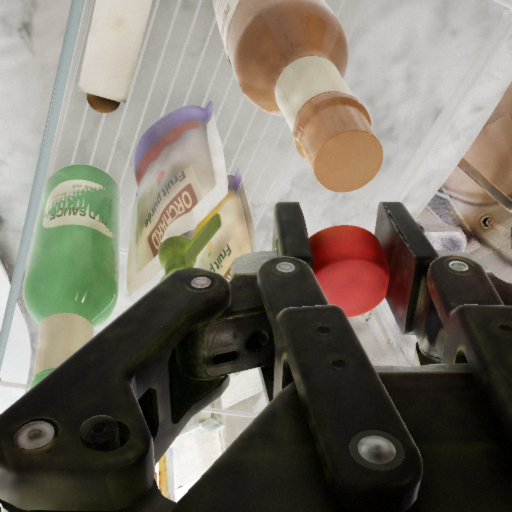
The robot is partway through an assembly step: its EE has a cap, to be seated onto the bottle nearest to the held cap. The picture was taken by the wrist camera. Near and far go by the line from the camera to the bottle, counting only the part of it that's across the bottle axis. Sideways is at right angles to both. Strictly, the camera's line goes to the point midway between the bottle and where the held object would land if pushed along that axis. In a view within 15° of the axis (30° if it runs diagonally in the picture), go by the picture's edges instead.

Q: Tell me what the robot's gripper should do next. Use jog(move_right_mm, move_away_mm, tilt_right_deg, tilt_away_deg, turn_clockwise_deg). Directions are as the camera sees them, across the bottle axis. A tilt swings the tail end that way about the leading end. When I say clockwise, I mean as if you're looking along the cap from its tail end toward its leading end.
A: jog(14.1, -6.9, 8, 0, 0)

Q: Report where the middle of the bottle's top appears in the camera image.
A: [348, 162]

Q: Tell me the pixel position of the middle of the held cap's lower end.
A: [338, 258]

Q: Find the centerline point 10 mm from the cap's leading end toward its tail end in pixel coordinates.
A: [343, 283]

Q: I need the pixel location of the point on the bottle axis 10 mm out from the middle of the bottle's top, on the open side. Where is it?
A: [357, 180]

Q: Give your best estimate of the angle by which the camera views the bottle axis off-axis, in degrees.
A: 35°

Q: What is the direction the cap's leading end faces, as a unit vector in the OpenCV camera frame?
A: [-0.03, -0.69, 0.72]

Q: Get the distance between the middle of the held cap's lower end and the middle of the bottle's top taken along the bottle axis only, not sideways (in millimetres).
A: 30.7 mm

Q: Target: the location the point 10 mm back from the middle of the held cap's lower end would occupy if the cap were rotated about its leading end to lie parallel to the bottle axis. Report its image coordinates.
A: [348, 281]

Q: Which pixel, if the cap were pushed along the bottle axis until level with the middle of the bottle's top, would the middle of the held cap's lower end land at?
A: [314, 197]
